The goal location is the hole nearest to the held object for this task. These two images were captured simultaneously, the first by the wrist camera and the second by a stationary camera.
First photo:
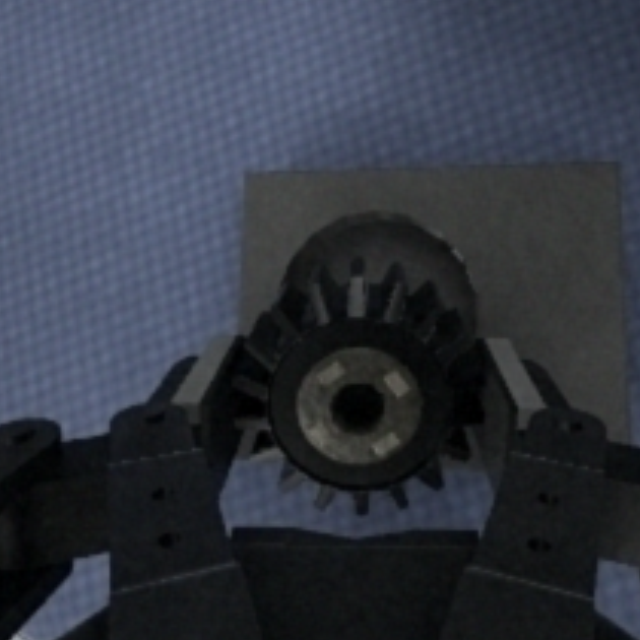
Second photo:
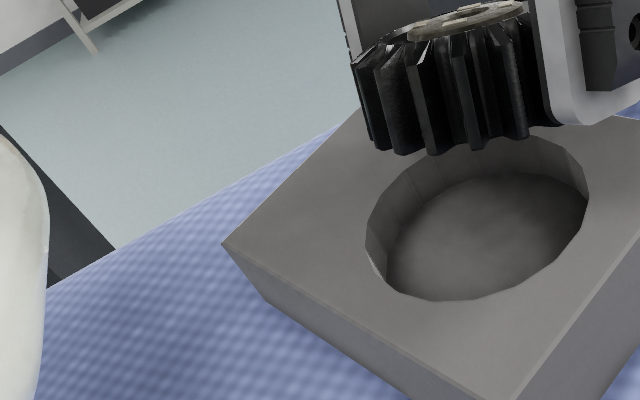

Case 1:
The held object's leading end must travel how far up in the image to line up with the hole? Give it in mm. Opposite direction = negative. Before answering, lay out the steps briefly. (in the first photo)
Leading end at (360, 366), hole at (374, 310)
Gap along the axis ≈ 17.7 mm
Pushed straight in, it lands at (372, 364)
Its miss has a component of 54.1 px down in the image
Scale that way ≈ 3.91 px/mm
Offset = 54.1 / 3.91 = 13.8 mm
Final answer: 13.8
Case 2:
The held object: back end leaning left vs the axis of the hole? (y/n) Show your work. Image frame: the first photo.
Leading end at (360, 366)
20 mm back along its center line: (359, 403)
If it were straight, that would be at (342, 369)
The difference has a component of 15.6 px right
At about 4.86 px/mm, that's 15.6 / 4.86 = 3.2 mm
Its back end leans asin(3.2 / 20) = 9° that way, so its leading end points left
Final answer: no
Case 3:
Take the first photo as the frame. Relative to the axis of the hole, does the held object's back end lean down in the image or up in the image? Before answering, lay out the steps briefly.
Leading end at (360, 366)
20 mm back along its center line: (359, 403)
If it were straight, that would be at (342, 369)
The difference has a component of 34.5 px down in the image
At about 5.05 px/mm, that's 34.5 / 5.05 = 6.8 mm
Its back end leans asin(6.8 / 20) = 20° that way, so its leading end points up in the image
Final answer: down
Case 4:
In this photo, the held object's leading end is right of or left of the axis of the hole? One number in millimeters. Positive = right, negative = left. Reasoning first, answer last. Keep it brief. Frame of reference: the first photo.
Leading end at (360, 366), hole at (374, 310)
Gap along the axis ≈ 17.7 mm
Pushed straight in, it lands at (372, 364)
Its miss has a component of 1.4 px left
Scale that way ≈ 3.82 px/mm
Offset = 1.4 / 3.82 = 0.4 mm
Final answer: -0.4
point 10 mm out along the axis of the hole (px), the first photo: (367, 308)
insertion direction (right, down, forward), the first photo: [0.17, 0.15, 0.97]
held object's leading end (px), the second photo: (483, 114)
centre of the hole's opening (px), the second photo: (469, 209)
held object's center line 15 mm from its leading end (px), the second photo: (469, 49)
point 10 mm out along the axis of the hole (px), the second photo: (456, 179)
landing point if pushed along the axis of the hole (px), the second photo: (504, 170)
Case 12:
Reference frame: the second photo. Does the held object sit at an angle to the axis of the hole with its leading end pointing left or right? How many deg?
9 degrees left
